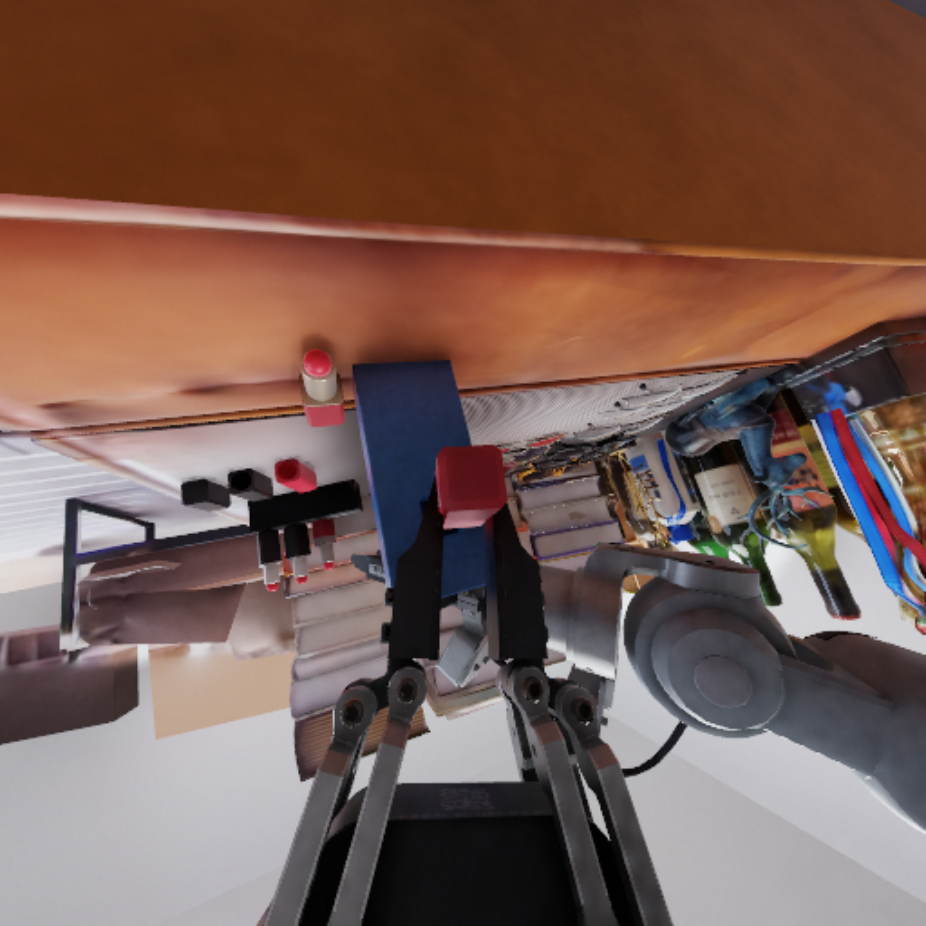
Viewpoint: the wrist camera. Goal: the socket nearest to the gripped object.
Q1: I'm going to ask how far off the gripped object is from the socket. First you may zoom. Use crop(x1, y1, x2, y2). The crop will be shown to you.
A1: crop(370, 400, 560, 590)
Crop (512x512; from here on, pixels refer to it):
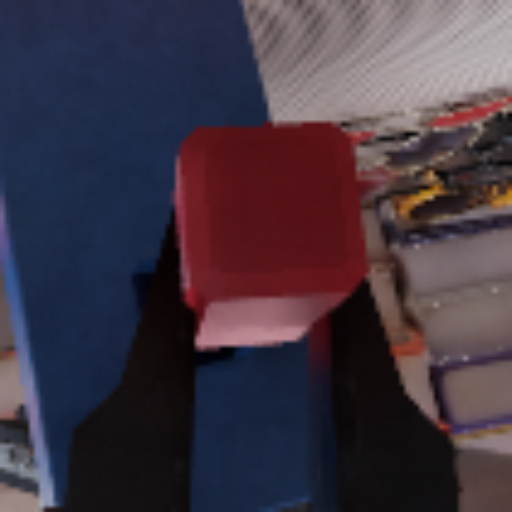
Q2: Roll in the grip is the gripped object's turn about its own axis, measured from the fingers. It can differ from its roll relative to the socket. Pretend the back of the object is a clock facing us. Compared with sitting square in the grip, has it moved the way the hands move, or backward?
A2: It has moved backward, 7°.
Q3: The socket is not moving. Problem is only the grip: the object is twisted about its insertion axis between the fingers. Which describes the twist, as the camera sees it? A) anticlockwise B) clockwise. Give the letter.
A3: A
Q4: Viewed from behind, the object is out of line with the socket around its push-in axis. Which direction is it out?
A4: Clockwise
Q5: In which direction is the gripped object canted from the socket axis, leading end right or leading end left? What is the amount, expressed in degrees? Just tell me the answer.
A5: right, 11°
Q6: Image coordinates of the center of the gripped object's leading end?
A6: [238, 280]
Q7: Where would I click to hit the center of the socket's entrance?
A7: [194, 308]
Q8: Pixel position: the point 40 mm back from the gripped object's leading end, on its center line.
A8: [268, 217]
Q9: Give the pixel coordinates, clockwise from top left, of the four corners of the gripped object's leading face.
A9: [170, 222], [295, 214], [308, 340], [178, 350]
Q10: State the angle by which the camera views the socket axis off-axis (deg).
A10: 16°
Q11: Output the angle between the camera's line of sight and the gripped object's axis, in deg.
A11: 12°
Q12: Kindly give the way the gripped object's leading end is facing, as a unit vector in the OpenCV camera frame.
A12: [-0.10, 0.30, 0.95]
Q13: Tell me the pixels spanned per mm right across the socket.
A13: 5.2
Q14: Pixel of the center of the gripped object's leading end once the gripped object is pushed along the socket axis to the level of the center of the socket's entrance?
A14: [197, 308]
